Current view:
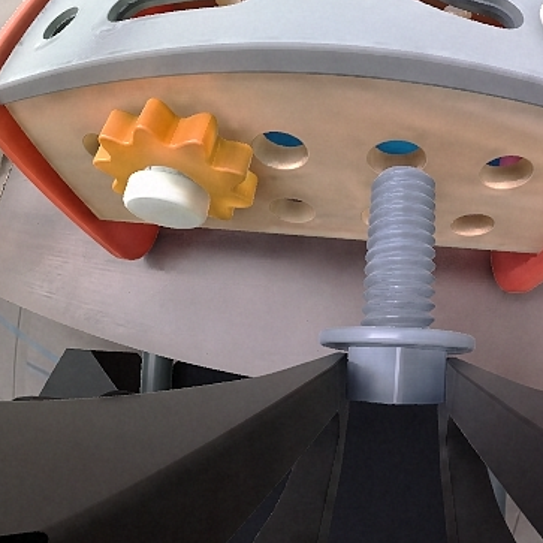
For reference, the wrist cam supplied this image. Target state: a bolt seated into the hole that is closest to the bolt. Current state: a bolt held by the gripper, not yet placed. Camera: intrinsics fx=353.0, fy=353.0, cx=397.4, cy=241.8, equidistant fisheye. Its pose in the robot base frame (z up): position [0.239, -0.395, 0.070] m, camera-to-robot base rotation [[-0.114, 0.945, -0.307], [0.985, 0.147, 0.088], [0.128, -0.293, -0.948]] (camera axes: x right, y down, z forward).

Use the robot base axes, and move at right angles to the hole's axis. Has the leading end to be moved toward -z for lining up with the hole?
yes
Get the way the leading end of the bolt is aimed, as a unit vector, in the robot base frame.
[-1.00, -0.06, -0.08]
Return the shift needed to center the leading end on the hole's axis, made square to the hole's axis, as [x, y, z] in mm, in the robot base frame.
[1.6, -1.1, -9.3]
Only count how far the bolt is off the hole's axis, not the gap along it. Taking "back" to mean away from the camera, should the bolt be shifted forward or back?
back
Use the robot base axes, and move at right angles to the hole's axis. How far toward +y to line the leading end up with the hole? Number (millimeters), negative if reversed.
-1.1
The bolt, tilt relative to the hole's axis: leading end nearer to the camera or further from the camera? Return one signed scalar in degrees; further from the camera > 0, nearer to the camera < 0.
-5
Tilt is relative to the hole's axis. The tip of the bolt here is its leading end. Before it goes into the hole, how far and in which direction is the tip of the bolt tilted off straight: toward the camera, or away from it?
5° toward the camera
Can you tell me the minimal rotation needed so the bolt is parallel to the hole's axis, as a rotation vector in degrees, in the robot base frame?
[0, -5, 1]
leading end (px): (405, 179)
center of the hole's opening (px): (396, 160)
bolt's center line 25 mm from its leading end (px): (401, 276)
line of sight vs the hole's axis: 50 degrees
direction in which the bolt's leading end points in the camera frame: [0.04, -0.93, 0.37]
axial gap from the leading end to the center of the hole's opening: 14.0 mm
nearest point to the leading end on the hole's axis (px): (395, 199)
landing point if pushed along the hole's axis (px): (405, 138)
